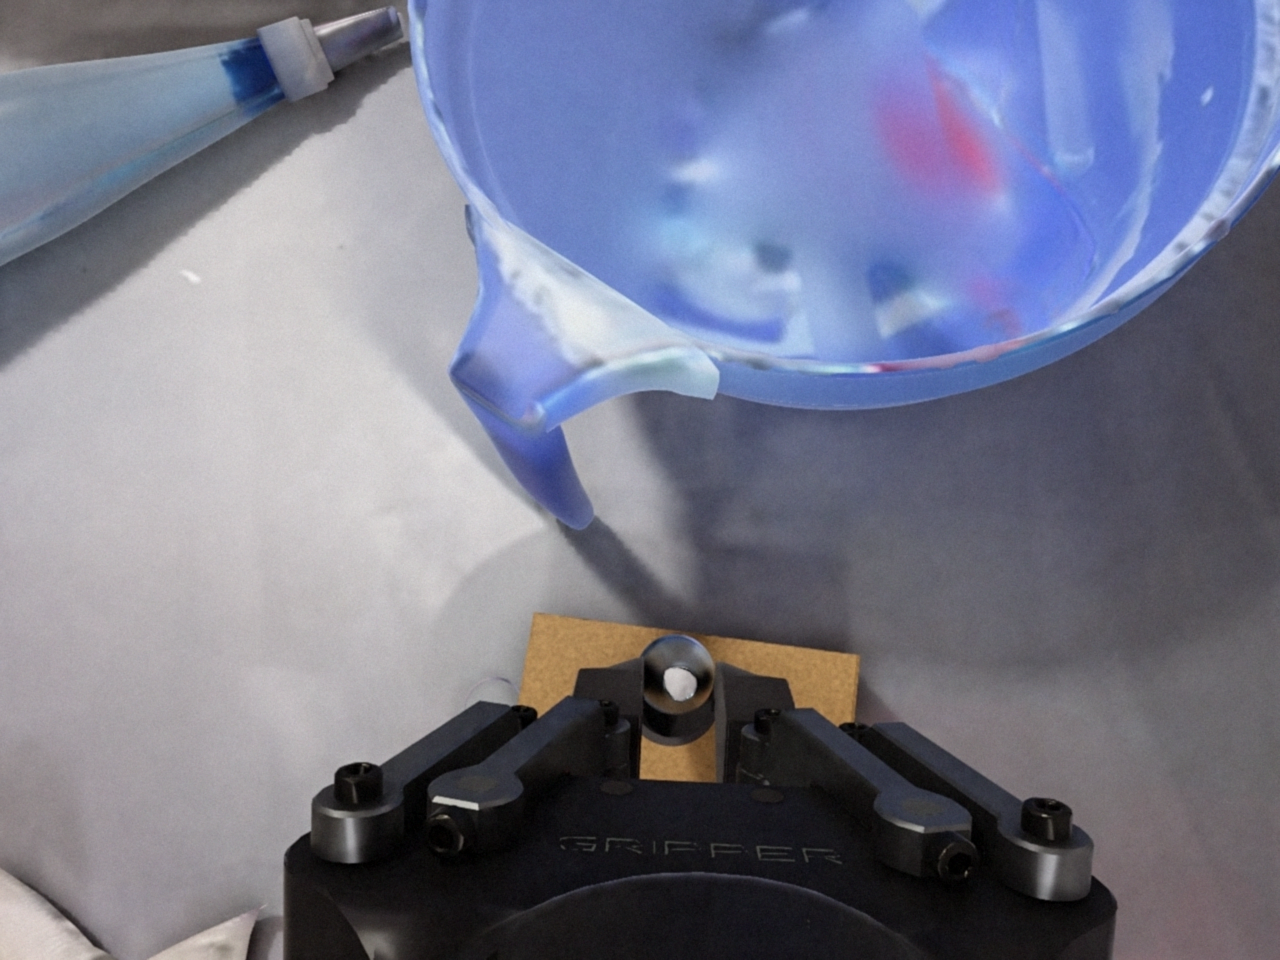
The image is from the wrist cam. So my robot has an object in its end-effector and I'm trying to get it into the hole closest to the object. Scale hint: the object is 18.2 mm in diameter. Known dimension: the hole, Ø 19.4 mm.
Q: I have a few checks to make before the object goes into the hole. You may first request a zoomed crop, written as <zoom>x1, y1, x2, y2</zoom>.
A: <zoom>560, 600, 770, 810</zoom>
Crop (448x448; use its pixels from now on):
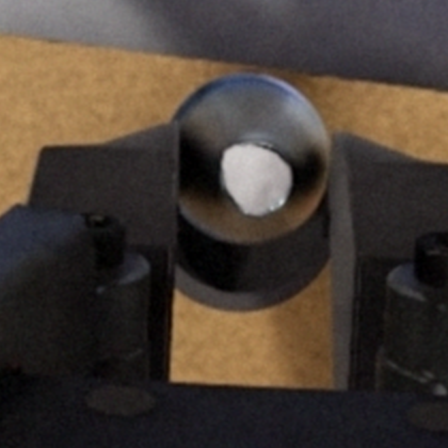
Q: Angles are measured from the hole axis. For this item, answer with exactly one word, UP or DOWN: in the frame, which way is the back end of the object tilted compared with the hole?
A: DOWN
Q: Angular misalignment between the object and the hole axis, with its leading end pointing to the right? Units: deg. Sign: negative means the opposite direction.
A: -7
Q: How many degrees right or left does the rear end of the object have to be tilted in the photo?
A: 7° left.
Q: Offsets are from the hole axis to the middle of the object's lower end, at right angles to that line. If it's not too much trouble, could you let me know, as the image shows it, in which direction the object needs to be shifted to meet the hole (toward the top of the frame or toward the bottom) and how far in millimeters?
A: Toward the bottom of the frame, 3.9 mm
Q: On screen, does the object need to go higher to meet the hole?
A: No
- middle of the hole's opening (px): (239, 205)
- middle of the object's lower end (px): (245, 158)
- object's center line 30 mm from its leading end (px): (257, 178)
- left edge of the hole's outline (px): (155, 206)
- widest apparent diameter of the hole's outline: 173 px
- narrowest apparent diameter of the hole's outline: 167 px
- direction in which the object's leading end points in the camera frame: [0.00, 0.13, 0.99]
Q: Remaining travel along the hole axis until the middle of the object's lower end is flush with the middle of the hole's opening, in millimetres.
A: Unclear from nearly end-on: probably 7 to 34 mm. A look from the side would settle it.
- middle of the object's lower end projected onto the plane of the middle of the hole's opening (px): (258, 171)
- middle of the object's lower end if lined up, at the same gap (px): (225, 195)
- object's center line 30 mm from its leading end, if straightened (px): (219, 129)
